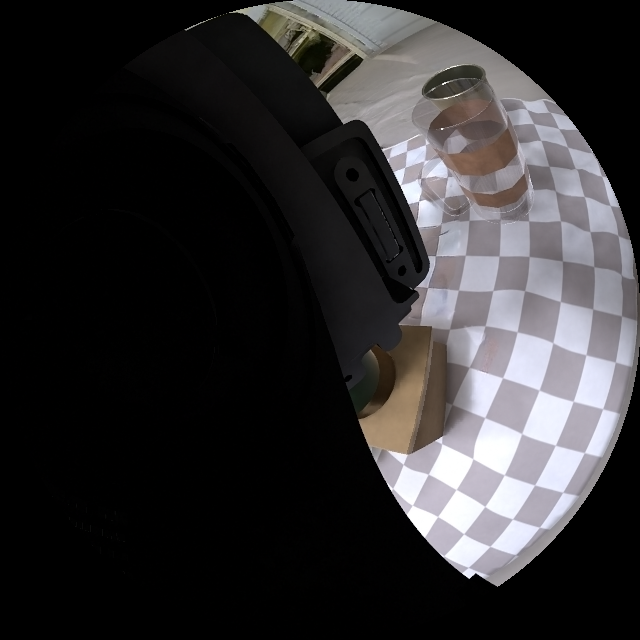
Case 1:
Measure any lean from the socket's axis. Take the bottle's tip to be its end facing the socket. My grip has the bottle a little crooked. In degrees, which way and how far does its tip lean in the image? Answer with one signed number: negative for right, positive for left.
-6°
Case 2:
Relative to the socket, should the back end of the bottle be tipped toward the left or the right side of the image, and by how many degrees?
Toward the right side, 6 degrees
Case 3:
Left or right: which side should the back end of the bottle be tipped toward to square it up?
Right
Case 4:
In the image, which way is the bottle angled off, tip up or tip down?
Tip down
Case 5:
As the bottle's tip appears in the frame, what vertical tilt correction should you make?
Tip tilted up
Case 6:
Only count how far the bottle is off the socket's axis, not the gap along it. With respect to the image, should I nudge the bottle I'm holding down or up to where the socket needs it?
up
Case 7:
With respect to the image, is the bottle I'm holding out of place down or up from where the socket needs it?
down
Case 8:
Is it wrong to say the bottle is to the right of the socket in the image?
Yes
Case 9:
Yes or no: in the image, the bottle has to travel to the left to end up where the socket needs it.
No
